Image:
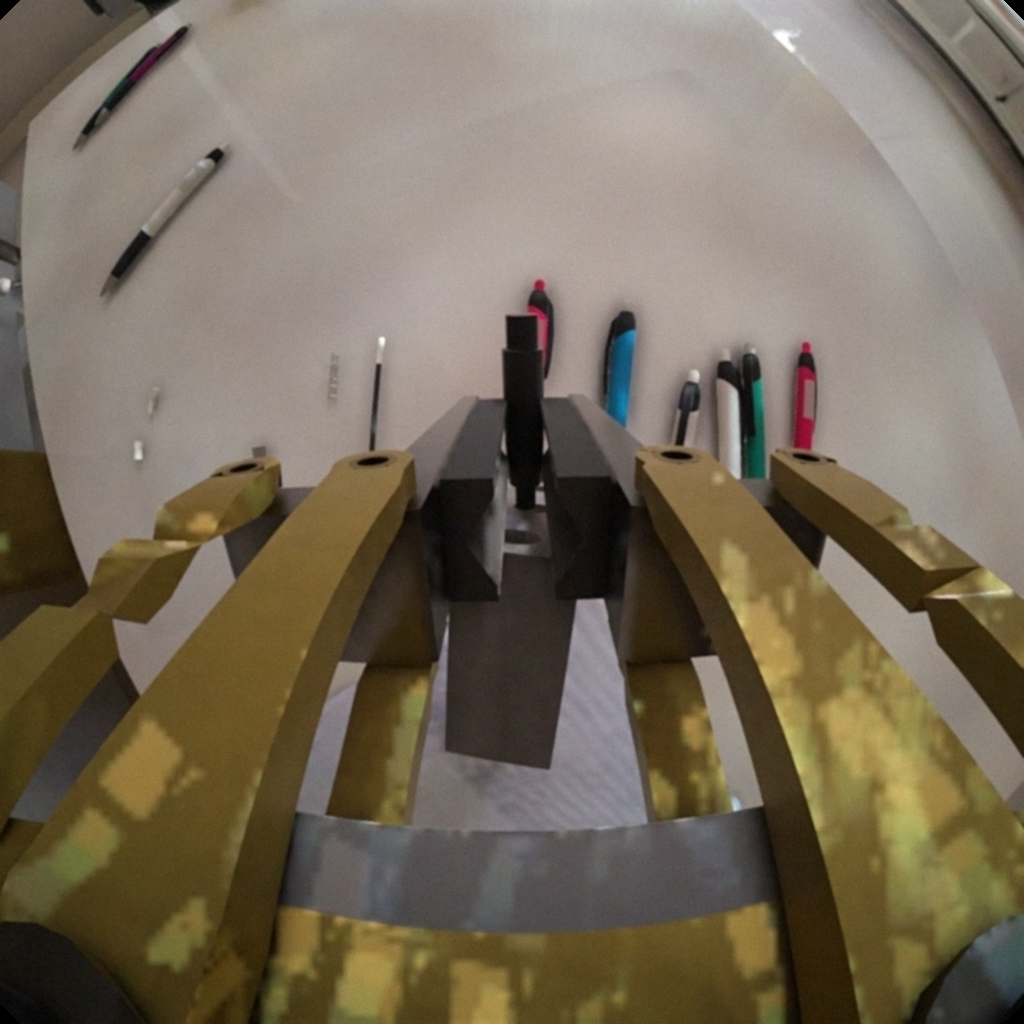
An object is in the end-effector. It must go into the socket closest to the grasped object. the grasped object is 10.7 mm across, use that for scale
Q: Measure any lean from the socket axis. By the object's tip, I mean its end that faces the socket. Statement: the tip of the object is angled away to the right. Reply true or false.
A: true

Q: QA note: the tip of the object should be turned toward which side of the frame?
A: Left

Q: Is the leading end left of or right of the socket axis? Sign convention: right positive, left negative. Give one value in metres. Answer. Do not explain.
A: -0.0023

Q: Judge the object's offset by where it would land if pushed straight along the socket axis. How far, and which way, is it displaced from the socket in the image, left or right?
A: 2.3 mm left

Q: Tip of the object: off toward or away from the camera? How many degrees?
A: Away, 13°

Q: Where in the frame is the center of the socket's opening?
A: x=533, y=507

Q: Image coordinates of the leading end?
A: x=525, y=505

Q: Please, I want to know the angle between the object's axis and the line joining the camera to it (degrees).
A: 64

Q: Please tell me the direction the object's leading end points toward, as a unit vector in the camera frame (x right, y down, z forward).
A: [0.03, 0.89, 0.45]

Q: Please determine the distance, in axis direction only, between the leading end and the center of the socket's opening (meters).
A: 0.0008

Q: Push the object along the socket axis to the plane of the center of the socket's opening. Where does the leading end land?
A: x=525, y=508

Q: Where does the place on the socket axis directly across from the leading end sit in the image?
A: x=533, y=505

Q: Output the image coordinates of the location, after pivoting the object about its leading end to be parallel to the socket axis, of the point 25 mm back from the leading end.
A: x=533, y=419
